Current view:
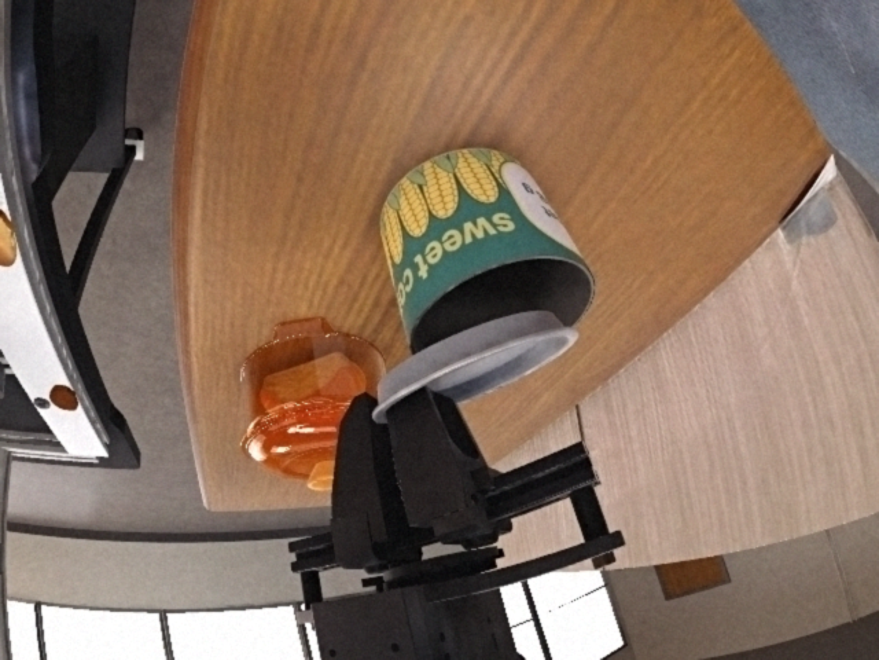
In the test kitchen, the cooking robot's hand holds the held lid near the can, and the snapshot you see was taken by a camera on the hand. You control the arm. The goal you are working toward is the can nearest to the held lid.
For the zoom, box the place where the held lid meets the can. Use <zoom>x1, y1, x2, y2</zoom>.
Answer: <zoom>270, 30, 780, 540</zoom>
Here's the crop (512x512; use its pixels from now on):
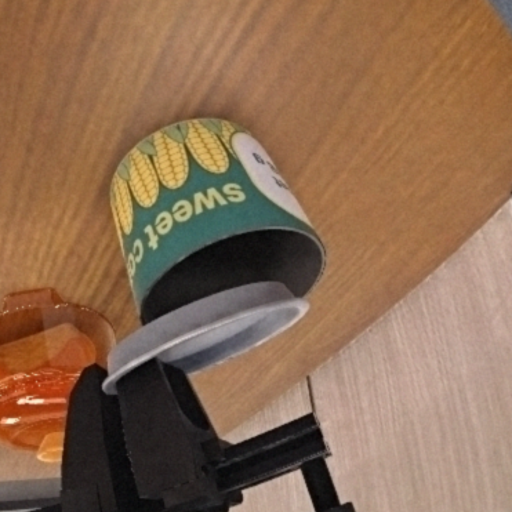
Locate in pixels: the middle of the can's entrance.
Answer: [236, 293]
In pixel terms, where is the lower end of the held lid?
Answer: [198, 328]
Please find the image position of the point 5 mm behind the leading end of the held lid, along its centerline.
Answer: [204, 342]
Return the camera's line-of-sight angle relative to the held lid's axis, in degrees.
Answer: 78
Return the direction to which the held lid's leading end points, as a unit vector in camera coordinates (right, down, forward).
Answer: [-0.36, -0.88, 0.30]
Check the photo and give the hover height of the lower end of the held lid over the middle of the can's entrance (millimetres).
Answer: 9.7
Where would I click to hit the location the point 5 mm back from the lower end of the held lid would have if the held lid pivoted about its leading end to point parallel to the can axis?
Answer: [203, 342]
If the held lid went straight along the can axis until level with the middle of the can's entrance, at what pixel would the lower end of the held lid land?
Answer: [189, 302]
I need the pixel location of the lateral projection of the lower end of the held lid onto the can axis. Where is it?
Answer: [246, 318]
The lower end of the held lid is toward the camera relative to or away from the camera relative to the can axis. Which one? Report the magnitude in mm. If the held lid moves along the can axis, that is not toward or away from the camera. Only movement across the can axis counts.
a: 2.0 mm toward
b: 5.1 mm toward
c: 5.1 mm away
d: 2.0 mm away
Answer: b
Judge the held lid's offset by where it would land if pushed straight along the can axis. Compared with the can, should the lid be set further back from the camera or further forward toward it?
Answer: Further back
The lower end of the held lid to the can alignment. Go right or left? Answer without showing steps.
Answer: right
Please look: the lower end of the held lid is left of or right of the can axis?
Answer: left
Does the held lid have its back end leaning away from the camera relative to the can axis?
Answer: yes
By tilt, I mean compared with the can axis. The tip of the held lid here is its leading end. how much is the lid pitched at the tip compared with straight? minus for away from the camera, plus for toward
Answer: +15°
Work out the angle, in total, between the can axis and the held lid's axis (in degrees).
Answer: 15
